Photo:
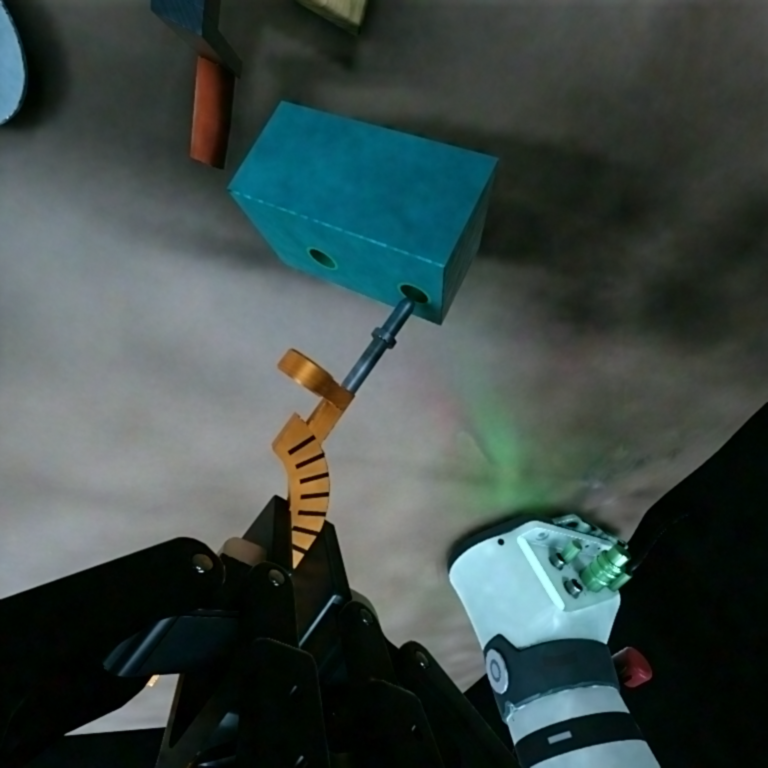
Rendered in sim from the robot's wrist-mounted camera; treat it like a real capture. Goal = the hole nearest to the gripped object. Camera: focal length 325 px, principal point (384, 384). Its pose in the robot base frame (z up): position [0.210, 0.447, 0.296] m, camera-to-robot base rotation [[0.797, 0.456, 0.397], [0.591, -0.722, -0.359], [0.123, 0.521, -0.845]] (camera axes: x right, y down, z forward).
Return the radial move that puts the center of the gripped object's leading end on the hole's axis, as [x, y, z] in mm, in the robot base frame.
[0.0, 0.0, 0.1]

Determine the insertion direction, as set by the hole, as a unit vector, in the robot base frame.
[0.00, 0.86, -0.52]

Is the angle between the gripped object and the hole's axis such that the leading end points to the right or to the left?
Right

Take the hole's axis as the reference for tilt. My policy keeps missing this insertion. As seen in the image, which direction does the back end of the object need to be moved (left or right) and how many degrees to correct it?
Right, 8 degrees

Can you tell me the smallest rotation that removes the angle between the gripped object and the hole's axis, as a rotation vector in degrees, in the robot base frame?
[-2, 4, 7]
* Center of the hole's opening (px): (414, 294)
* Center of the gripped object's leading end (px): (410, 300)
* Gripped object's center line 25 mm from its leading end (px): (377, 347)
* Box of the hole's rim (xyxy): [400, 284, 428, 302]
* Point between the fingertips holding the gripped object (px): (287, 533)
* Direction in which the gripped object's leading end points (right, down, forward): [0.56, -0.81, 0.14]
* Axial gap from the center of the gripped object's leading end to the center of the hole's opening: 3 mm
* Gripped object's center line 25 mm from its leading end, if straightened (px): (384, 351)
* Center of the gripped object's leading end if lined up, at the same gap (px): (410, 300)
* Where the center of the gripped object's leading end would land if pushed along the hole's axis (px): (413, 294)
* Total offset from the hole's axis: 0 mm
